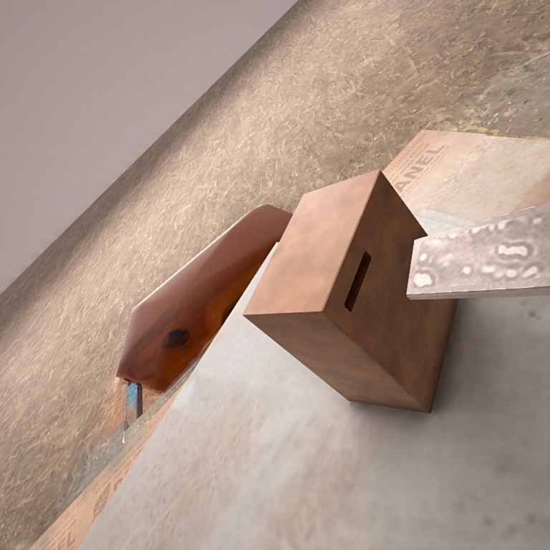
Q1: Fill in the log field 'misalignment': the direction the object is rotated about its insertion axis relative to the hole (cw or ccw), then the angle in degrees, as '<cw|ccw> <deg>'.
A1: ccw 10

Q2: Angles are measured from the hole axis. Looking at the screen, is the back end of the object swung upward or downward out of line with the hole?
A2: upward

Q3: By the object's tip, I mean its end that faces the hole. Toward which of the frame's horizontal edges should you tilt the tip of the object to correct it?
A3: Toward the top edge

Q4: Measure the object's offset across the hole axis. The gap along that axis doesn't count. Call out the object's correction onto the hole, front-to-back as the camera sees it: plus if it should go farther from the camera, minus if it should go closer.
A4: -1.7 mm

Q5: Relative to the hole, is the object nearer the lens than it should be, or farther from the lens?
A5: Farther

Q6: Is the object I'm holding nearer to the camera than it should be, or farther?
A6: It's farther than it should be.

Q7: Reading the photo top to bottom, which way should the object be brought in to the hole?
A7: Toward the bottom

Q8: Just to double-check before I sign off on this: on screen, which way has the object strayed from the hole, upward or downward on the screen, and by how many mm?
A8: Upward, 1.7 mm

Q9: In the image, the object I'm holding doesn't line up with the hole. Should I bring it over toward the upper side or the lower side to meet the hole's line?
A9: lower
